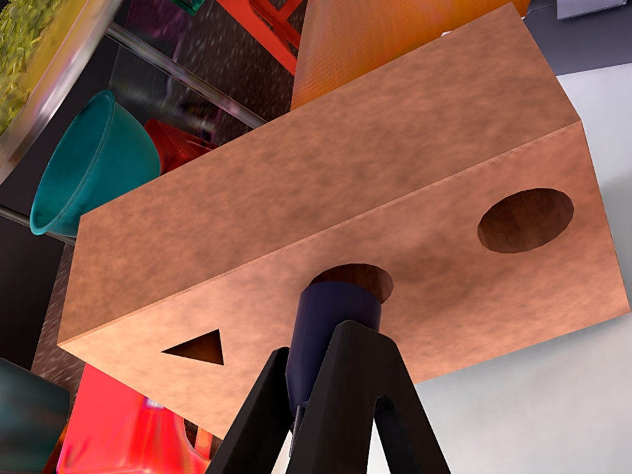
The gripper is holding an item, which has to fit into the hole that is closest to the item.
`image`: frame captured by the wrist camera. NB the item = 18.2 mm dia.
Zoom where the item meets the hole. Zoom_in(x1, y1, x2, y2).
zoom_in(220, 200, 420, 400)
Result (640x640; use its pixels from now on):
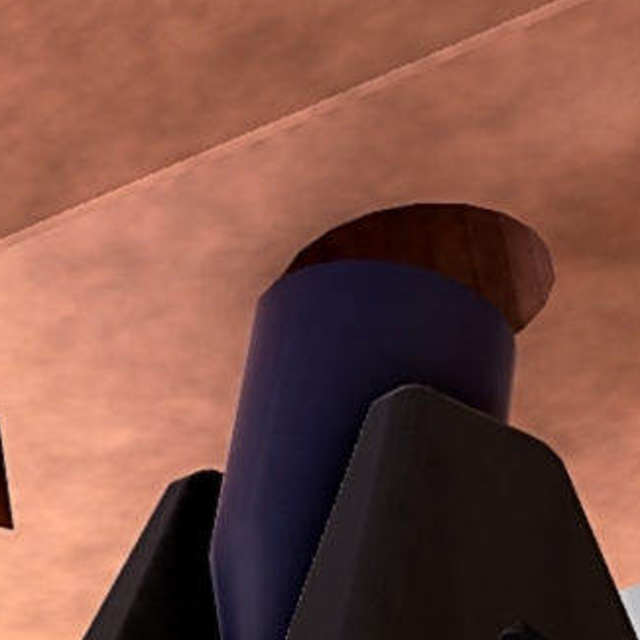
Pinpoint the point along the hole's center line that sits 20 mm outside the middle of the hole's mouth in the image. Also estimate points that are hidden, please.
(457, 540)
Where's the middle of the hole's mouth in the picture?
(415, 291)
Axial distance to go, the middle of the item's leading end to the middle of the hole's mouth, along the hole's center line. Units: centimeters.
0.52 cm
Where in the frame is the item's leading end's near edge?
(370, 259)
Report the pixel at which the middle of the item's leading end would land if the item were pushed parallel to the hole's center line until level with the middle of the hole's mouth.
(374, 277)
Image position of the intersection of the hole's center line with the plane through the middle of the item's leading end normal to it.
(425, 352)
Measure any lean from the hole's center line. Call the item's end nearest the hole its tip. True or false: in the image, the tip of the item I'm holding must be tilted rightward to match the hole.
False
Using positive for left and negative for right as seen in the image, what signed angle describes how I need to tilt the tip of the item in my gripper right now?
15°
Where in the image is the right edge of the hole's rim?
(555, 269)
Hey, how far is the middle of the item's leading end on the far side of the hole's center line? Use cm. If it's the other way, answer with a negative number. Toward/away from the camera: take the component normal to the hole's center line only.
-0.25
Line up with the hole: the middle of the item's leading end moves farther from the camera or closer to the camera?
farther
